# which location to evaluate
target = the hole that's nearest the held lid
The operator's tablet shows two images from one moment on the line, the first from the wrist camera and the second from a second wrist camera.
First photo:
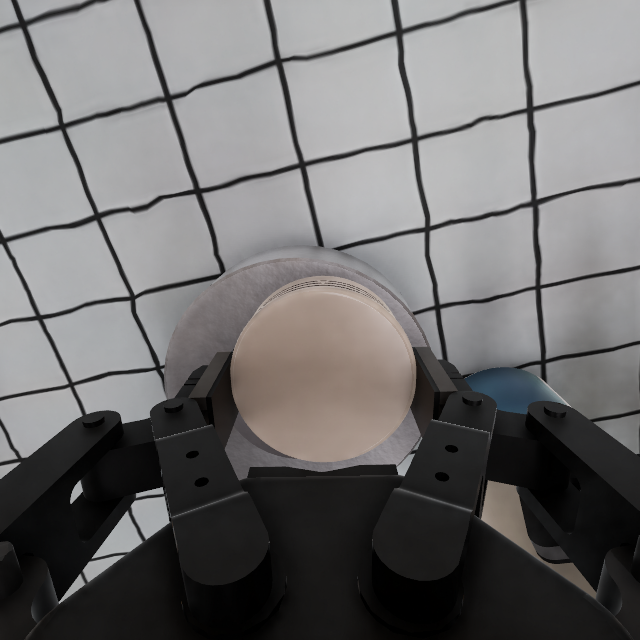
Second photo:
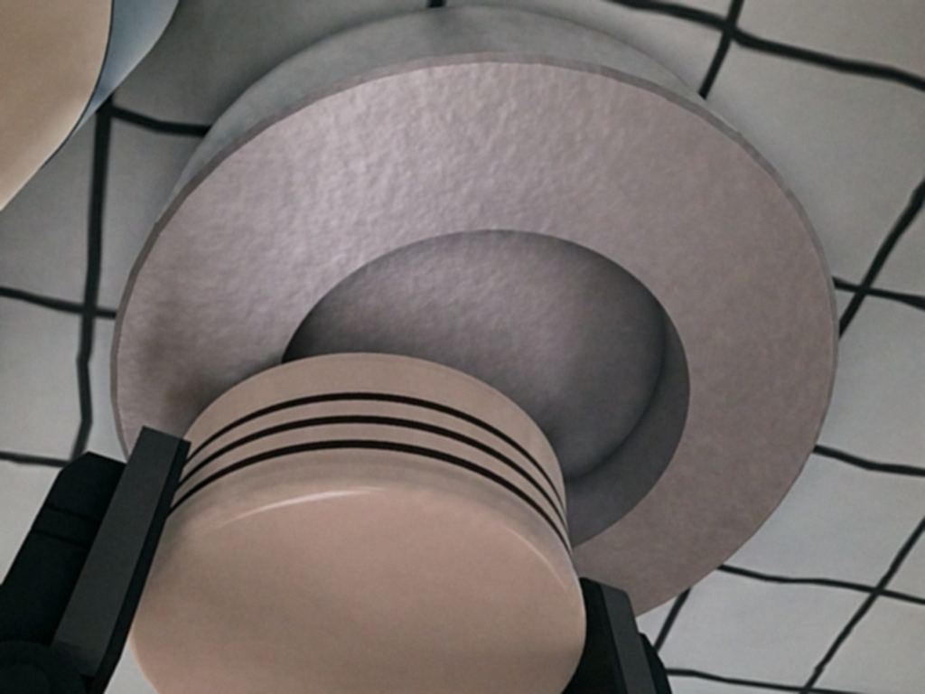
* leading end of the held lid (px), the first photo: (323, 354)
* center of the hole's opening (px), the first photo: (299, 393)
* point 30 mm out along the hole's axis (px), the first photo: (293, 434)
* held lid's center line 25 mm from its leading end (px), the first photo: (323, 378)
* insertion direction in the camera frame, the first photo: [0.02, -0.33, 0.94]
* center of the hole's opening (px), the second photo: (483, 421)
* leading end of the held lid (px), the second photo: (370, 509)
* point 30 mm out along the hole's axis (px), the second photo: (505, 556)
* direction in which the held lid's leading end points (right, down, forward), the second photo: [-0.03, -0.58, 0.81]
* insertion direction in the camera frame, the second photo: [-0.08, -0.53, 0.85]
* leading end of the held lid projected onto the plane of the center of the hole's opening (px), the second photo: (370, 487)
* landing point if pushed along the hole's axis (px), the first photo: (323, 349)
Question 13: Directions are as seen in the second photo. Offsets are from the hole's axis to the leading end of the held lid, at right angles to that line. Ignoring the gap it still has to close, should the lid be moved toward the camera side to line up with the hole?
Yes
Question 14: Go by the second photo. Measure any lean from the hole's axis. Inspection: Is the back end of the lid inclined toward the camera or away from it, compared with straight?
The back end is inclined 3.8° away from the camera.
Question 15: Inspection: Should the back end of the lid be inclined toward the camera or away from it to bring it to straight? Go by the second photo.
The back end should be inclined 3.8° toward the camera.
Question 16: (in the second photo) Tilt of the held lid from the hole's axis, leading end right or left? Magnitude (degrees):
right, 2.8 degrees
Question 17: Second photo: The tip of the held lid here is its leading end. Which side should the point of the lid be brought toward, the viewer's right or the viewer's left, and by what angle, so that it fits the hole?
The viewer's left, 2.8°
